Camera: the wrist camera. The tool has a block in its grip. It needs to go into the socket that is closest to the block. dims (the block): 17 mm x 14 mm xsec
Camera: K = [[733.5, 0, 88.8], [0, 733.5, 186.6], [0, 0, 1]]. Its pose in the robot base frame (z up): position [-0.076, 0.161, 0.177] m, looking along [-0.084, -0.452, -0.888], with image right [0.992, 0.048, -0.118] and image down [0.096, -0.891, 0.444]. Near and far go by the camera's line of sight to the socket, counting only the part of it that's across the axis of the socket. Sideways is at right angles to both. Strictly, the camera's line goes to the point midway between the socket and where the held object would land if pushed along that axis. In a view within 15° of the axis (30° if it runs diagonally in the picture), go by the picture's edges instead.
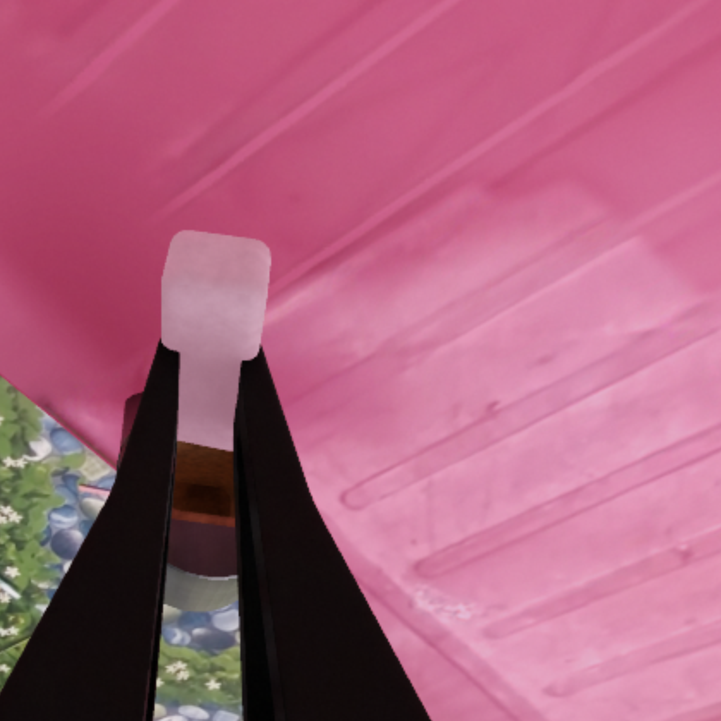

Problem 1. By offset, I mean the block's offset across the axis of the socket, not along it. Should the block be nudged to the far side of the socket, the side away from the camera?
No
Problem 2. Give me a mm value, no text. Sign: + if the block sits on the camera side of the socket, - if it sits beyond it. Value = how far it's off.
-3
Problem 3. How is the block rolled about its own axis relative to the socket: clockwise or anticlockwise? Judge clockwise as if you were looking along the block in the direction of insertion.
clockwise
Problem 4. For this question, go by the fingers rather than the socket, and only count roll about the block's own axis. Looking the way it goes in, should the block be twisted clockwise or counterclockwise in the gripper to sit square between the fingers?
It should be twisted counterclockwise in the gripper.
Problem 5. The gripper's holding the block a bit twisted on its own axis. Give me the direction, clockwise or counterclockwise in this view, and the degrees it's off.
Clockwise, 7°
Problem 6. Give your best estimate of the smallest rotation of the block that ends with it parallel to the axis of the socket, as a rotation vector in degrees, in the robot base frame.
[8, 2, -4]
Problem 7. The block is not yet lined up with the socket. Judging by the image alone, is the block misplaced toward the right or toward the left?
Toward the left
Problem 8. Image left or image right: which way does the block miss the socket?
Image left
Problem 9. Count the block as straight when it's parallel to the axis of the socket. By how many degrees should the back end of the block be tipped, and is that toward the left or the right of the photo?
7°, toward the right.
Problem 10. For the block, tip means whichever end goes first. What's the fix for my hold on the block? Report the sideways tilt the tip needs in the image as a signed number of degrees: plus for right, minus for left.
-7°
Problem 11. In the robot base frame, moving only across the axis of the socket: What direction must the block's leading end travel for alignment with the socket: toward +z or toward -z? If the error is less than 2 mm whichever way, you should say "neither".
+z
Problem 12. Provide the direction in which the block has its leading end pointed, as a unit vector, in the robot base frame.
[0.08, -0.96, -0.27]
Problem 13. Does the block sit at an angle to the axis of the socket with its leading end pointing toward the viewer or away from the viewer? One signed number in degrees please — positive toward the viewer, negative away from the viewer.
6
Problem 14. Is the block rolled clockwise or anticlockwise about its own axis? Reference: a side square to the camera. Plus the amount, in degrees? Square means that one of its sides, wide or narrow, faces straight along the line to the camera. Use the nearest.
clockwise, 4 deg
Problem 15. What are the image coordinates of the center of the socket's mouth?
(207, 477)
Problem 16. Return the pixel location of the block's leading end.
(205, 420)
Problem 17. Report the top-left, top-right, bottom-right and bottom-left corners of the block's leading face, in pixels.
(172, 386), (247, 400), (240, 456), (161, 440)
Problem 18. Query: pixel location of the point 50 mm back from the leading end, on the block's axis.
(217, 257)
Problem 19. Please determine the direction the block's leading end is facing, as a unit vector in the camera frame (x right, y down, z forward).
[0.06, 0.74, 0.67]
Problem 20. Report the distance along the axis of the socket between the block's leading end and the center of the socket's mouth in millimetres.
21 mm
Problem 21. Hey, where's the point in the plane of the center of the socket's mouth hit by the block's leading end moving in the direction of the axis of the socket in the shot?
(194, 456)
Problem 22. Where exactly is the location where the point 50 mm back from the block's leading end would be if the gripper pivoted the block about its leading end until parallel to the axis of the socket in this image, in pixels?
(243, 294)
